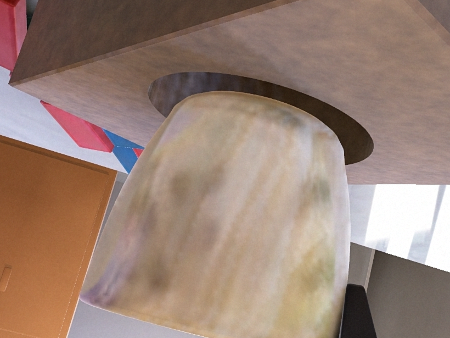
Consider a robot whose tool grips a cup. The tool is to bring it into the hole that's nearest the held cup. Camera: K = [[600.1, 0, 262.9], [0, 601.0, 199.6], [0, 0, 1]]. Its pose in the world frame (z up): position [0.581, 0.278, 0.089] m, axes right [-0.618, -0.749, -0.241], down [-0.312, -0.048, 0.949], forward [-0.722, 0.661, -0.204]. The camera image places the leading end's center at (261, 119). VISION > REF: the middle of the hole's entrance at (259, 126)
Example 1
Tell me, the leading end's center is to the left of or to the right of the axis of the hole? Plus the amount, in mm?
right, 0.1 mm
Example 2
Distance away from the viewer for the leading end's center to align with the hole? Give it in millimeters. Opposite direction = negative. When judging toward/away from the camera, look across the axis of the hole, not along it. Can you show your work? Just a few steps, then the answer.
Leading end at (261, 119), hole at (259, 126)
Gap along the axis ≈ 1.9 mm
Pushed straight in, it lands at (263, 112)
Its miss has a component of 14.1 px toward the viewer
Scale that way ≈ 1.34 px/mm
Offset = 14.1 / 1.34 = 10.5 mm
Final answer: 10.5
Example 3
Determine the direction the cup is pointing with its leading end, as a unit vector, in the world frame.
[0.01, -0.01, -1.00]
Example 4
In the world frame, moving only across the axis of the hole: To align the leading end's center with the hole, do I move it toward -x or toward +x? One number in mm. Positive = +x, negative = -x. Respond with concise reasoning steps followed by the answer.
Move to the right ≈ -0.1 mm, along [-0.70, -0.71, 0.00]
Move away from the viewer ≈ 10.5 mm, along [-0.71, 0.70, 0.00]
x: -0.1 × -0.7 + 10.5 × -0.71 = -7.4 mm
Final answer: -7.4
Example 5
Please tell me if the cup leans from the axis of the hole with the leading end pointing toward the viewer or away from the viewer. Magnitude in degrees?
toward, 1°
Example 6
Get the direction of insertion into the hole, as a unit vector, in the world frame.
[0.00, 0.00, -1.00]
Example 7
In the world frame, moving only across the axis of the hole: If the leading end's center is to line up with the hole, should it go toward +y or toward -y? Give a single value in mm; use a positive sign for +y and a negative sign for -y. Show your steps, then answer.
Move to the right ≈ -0.1 mm, along [-0.70, -0.71, 0.00]
Move away from the viewer ≈ 10.5 mm, along [-0.71, 0.70, 0.00]
y: -0.1 × -0.71 + 10.5 × 0.7 = 7.4 mm
Final answer: 7.4
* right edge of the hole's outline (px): (369, 155)
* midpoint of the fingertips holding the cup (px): (335, 284)
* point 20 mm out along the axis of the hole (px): (240, 200)
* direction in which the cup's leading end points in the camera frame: [0.24, -0.95, 0.19]
